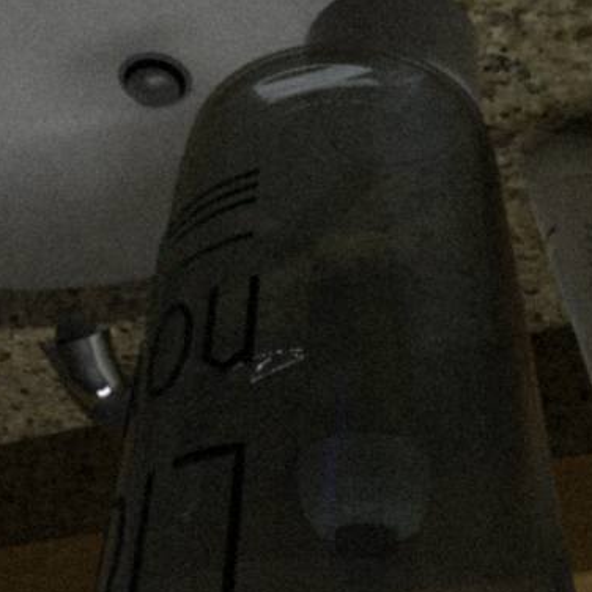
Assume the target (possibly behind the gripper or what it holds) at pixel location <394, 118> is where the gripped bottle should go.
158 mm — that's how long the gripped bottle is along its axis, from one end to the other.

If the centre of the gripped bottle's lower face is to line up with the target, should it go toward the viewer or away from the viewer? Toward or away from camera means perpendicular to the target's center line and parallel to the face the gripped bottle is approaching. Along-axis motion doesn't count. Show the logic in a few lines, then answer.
Leading end at (338, 150), target at (394, 118)
Gap along the axis ≈ 10.8 mm
Pushed straight on, it lands at (338, 109)
Its miss has a component of 10.7 px toward the viewer
Scale that way ≈ 3.61 px/mm
Offset = 10.7 / 3.61 = 3.0 mm
=> Away
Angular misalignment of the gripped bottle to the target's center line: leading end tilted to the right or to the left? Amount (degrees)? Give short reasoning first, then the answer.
Leading end at (338, 150)
50 mm back along its center line: (337, 403)
If it were straight, that would be at (337, 404)
The difference has a component of 0.5 px to the right
At about 6.89 px/mm, that's 0.5 / 6.89 = 0.1 mm
Its back end leans asin(0.1 / 50) = 0° that way
=> 0°
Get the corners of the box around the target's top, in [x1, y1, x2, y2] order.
[311, 55, 480, 173]
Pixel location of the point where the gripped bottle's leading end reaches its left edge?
(193, 154)
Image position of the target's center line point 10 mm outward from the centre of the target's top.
(396, 156)
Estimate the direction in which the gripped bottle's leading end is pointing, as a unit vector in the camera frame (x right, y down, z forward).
[0.03, -0.71, 0.70]
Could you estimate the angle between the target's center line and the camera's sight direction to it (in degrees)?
46°
